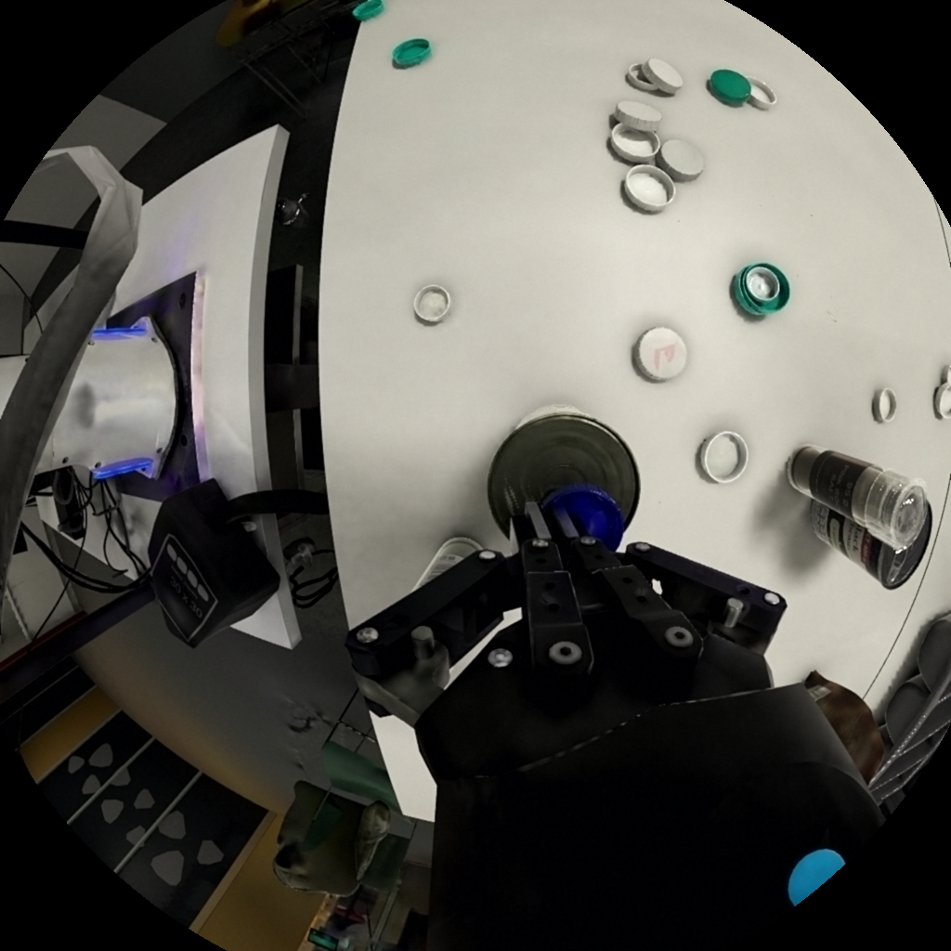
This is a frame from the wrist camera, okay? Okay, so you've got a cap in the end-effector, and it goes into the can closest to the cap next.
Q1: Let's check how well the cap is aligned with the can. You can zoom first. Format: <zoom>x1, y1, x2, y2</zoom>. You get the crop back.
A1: <zoom>370, 370, 670, 670</zoom>
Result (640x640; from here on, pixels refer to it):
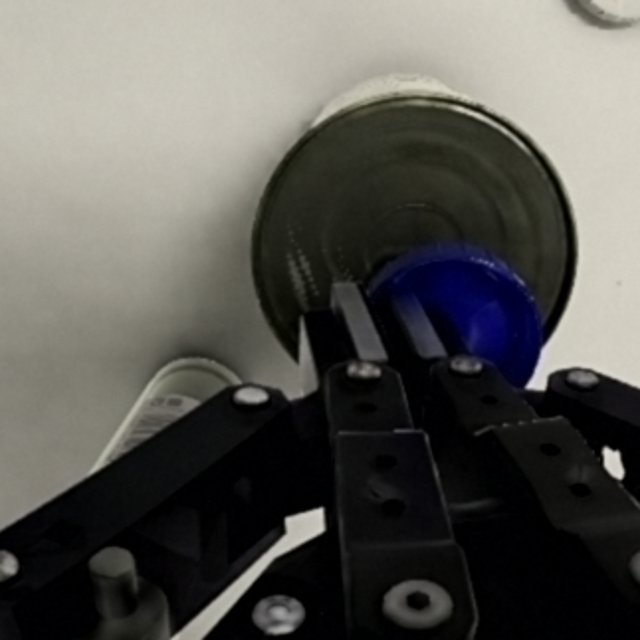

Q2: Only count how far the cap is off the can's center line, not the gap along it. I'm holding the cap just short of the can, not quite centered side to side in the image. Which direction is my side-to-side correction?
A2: Leftward.

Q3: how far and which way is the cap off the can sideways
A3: 4 mm right

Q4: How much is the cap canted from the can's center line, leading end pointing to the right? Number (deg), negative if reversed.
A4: 0

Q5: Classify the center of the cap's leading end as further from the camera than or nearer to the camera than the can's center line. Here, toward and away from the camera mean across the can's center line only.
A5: Further

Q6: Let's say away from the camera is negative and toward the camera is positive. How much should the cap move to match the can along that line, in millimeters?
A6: +14 mm
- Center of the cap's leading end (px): (444, 323)
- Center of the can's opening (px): (415, 260)
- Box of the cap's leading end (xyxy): [358, 240, 530, 400]
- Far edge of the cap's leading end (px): (456, 399)
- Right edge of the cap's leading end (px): (531, 307)
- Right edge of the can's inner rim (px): (573, 230)
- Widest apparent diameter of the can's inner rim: 320 px
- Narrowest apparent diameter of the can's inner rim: 308 px
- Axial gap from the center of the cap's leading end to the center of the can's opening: 6 mm
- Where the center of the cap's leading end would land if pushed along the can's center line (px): (443, 314)
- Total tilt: 3°
